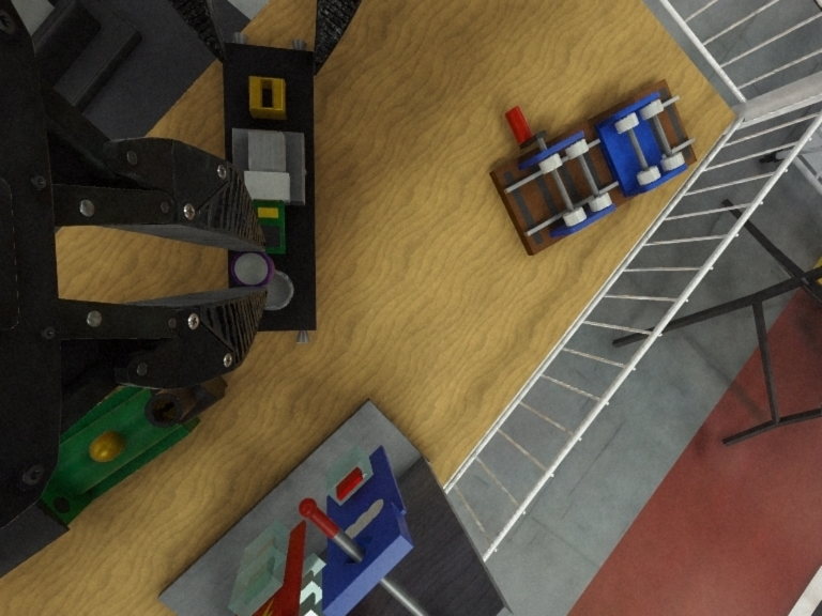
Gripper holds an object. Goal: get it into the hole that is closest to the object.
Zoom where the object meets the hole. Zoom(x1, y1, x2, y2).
zoom(180, 210, 320, 350)
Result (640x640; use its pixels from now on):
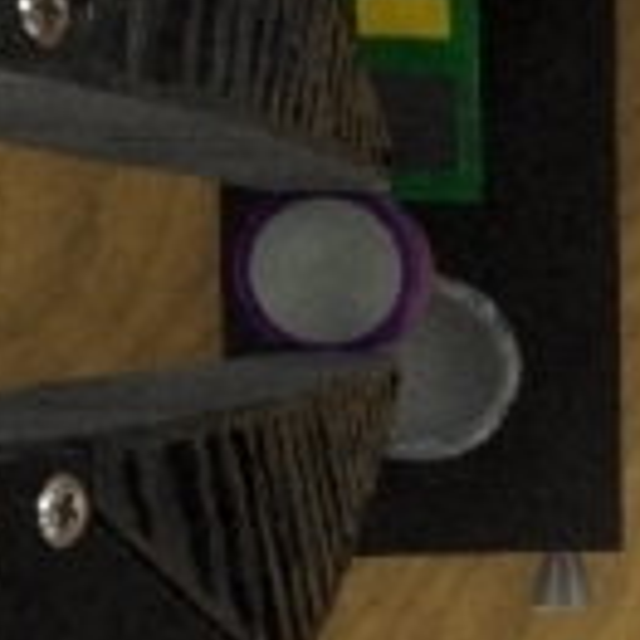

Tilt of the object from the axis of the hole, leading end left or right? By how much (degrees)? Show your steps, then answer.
Leading end at (346, 272)
10 mm back along its center line: (326, 270)
If it were straight, that would be at (330, 270)
The difference has a component of 4.2 px left
At about 10.43 px/mm, that's 4.2 / 10.43 = 0.4 mm
Its rear end leans asin(0.4 / 10) = 2° that way, so its leading end points right
Answer: right, 2°

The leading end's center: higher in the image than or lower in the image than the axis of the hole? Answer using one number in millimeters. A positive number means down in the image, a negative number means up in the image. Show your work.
Leading end at (346, 272), hole at (419, 367)
Gap along the axis ≈ 30.8 mm
Pushed straight in, it lands at (386, 275)
Its miss has a component of 91.5 px up in the image
Scale that way ≈ 8.21 px/mm
Offset = 91.5 / 8.21 = 11.1 mm
Answer: -11.1

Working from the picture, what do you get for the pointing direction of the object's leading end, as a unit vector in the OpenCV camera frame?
[-0.16, -0.08, 0.98]

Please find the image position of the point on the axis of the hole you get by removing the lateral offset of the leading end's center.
(384, 376)
